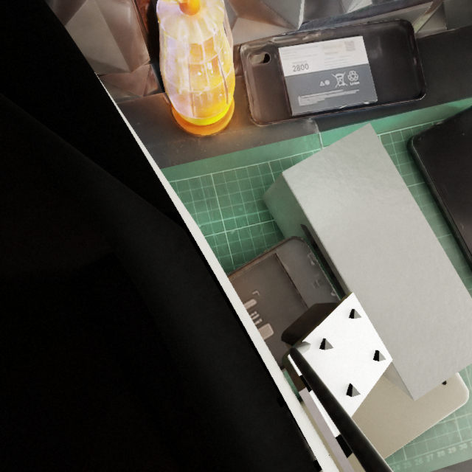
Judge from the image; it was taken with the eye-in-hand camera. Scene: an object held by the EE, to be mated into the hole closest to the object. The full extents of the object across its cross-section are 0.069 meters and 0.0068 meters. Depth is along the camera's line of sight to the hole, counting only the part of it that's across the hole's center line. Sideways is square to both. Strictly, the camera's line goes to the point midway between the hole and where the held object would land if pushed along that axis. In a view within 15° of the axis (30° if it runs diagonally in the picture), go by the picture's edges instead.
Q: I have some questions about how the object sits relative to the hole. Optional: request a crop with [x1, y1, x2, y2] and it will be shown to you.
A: [230, 220, 400, 390]
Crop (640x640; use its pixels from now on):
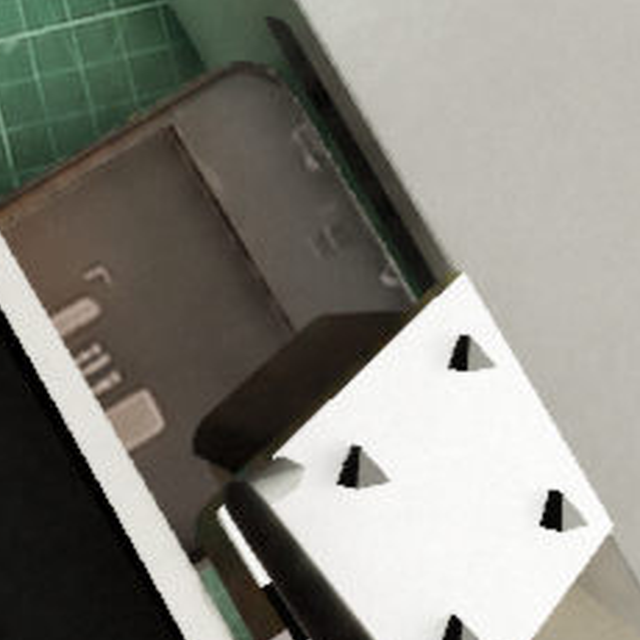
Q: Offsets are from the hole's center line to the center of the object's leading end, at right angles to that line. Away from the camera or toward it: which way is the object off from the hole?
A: away
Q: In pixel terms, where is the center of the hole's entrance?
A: (382, 205)
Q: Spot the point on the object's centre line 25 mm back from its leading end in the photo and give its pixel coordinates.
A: (242, 295)
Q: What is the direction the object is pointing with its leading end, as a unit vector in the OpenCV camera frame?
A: [0.86, -0.51, 0.08]
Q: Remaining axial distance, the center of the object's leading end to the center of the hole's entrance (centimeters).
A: 0.14 cm
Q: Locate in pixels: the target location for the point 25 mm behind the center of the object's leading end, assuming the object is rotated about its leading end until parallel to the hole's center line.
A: (241, 293)
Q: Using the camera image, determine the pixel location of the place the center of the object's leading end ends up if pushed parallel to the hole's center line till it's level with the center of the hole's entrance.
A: (376, 212)
